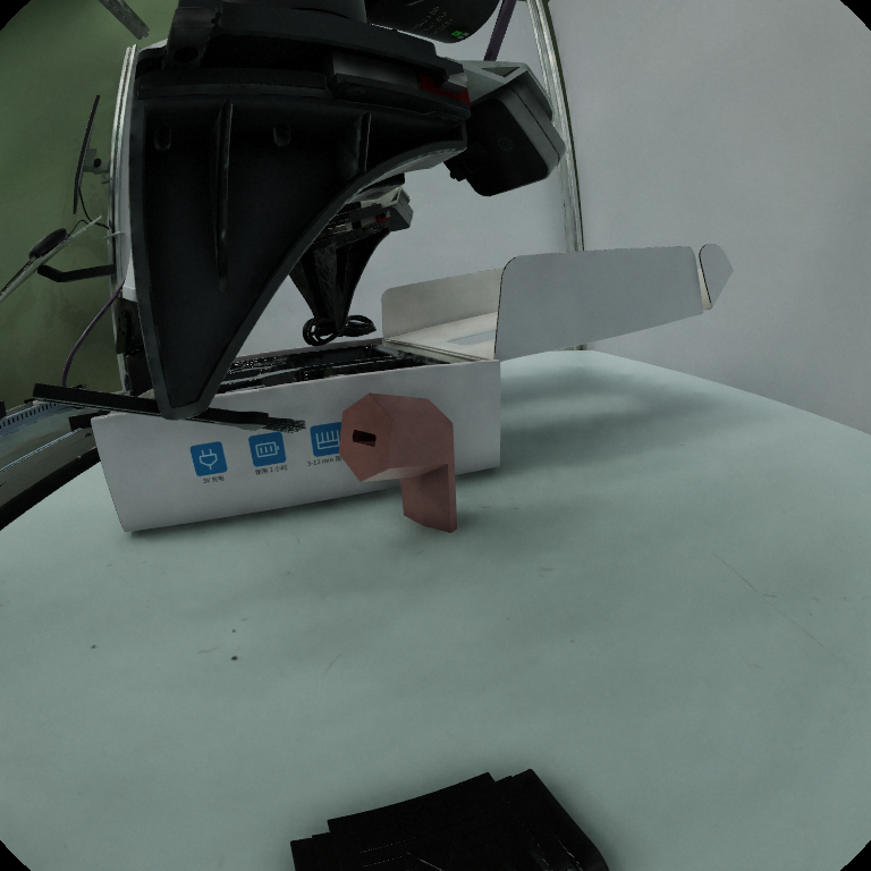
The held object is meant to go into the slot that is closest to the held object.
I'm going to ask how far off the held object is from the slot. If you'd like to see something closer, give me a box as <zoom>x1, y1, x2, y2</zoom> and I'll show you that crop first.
<zoom>130, 310, 440, 620</zoom>
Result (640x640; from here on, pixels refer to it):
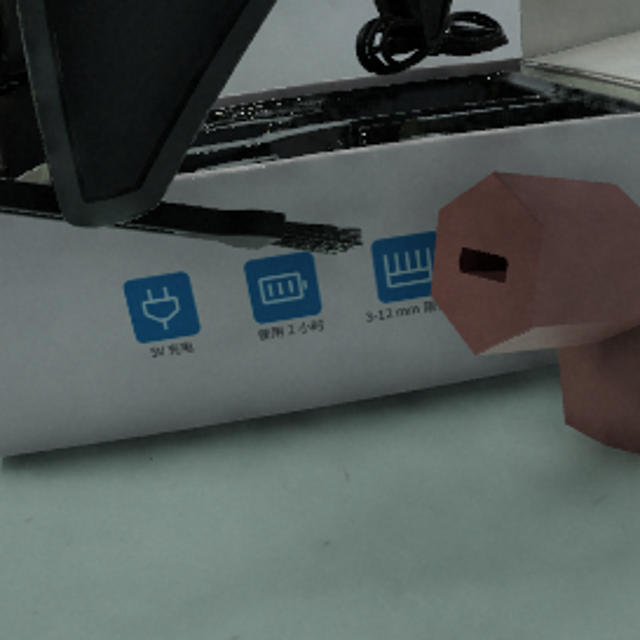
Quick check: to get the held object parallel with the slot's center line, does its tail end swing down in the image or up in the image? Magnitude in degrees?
6 degrees down
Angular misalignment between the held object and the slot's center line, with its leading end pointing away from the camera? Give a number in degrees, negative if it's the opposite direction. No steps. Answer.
-10
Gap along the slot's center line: 27.9 mm
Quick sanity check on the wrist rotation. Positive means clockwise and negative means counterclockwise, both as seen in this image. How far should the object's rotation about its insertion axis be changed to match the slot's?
15°
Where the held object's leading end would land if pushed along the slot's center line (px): (493, 245)
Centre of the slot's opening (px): (482, 264)
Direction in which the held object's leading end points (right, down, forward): [0.75, 0.11, 0.65]
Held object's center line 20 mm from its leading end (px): (222, 226)
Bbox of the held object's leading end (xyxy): [339, 228, 368, 256]
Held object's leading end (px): (352, 242)
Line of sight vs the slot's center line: 49 degrees
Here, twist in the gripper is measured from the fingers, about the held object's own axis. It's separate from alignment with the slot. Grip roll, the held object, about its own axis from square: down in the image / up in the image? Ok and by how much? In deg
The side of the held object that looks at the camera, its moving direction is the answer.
15 degrees up
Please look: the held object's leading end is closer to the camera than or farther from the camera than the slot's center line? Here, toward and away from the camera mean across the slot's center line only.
Closer
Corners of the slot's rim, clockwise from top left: (460, 246), (508, 257), (505, 284), (458, 271)
